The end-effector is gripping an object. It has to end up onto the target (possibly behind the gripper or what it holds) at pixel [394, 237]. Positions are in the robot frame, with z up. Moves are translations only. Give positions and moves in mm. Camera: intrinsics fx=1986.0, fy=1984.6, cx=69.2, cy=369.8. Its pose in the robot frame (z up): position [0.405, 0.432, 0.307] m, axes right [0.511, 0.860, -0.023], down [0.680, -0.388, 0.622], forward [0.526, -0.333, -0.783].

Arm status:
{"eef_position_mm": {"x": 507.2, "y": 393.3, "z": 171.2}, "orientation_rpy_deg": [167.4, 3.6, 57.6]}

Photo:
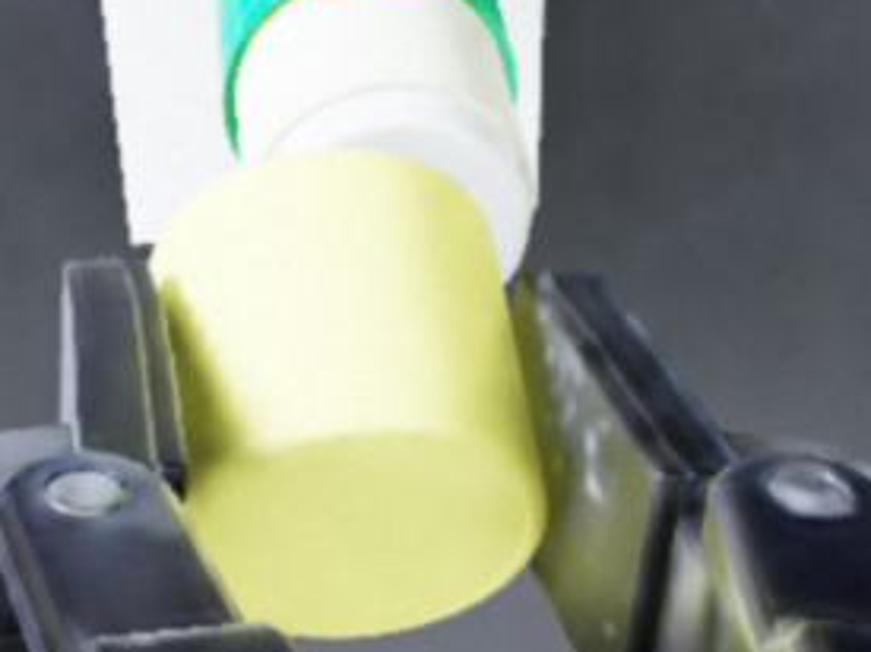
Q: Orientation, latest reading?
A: [167.4, 3.6, 57.6]

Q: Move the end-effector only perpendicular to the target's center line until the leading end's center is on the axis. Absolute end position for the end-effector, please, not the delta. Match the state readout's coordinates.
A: {"x": 512.7, "y": 398.9, "z": 171.2}

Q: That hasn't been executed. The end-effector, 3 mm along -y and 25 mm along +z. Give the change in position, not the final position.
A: {"x": 0.0, "y": -3.0, "z": 25.0}
